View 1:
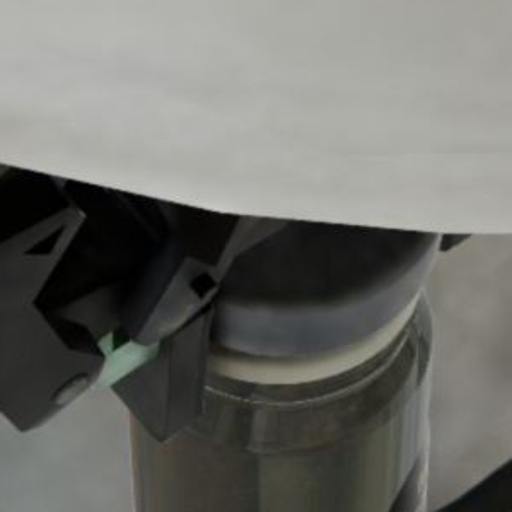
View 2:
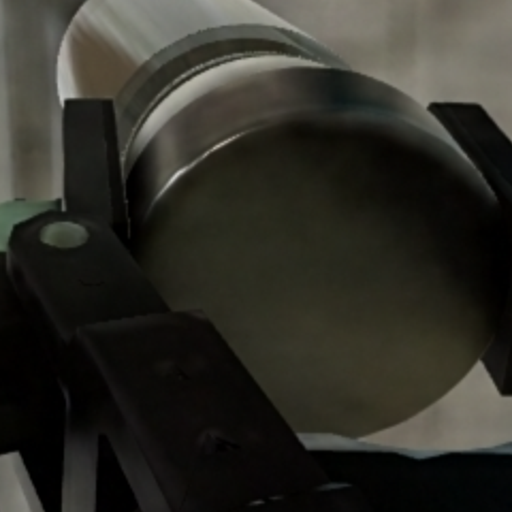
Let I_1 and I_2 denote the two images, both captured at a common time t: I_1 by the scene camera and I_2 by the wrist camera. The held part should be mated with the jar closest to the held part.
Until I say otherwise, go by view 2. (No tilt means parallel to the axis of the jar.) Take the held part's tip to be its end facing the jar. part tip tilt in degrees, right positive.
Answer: 2

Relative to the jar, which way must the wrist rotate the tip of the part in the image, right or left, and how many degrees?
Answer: Left, 2 degrees

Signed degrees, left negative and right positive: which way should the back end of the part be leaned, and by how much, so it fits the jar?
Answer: +2°

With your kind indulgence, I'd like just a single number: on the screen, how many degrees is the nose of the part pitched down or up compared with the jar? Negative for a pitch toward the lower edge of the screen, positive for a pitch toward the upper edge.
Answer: +10°

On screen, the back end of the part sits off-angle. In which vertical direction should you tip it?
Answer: Up

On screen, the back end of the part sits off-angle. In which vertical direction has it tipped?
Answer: Down
